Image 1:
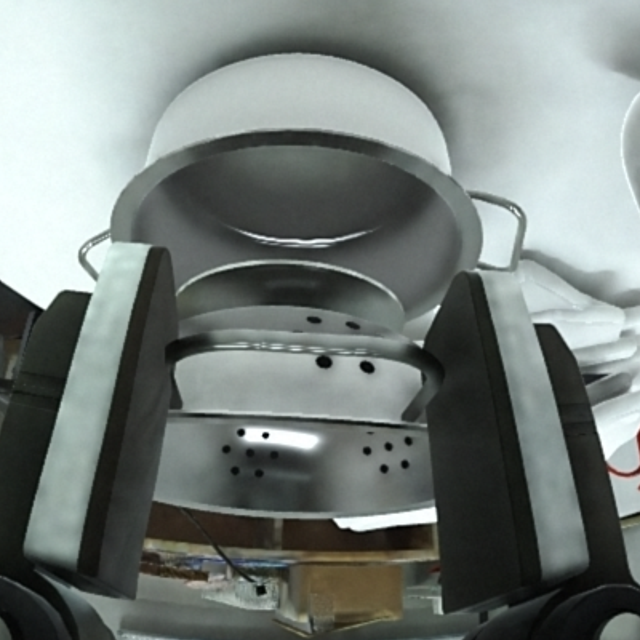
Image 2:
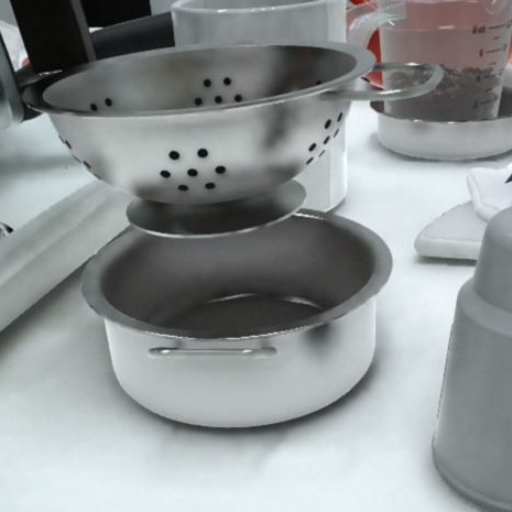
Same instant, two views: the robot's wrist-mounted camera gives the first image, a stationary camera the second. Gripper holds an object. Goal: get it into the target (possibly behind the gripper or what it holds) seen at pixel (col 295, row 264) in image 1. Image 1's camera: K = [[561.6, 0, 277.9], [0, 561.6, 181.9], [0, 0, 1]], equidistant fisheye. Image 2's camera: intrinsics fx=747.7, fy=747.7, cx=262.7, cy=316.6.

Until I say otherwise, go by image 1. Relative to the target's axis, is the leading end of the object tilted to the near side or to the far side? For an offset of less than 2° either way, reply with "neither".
neither

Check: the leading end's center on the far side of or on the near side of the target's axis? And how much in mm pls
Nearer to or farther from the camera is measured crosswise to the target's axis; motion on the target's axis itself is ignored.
4.6 mm to the near side

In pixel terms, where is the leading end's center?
(287, 324)

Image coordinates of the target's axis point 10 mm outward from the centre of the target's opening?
(293, 297)

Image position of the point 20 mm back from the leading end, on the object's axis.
(283, 401)

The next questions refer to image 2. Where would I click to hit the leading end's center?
(216, 202)

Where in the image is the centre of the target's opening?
(236, 260)

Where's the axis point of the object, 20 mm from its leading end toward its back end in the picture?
(209, 139)

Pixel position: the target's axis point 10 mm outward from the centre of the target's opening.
(234, 232)

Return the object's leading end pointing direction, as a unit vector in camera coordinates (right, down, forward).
[0.08, 0.88, 0.48]

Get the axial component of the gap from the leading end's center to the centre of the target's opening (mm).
20.0

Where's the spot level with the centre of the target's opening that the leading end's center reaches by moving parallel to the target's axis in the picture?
(222, 261)

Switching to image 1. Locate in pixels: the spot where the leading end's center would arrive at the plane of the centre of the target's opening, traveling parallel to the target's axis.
(290, 255)
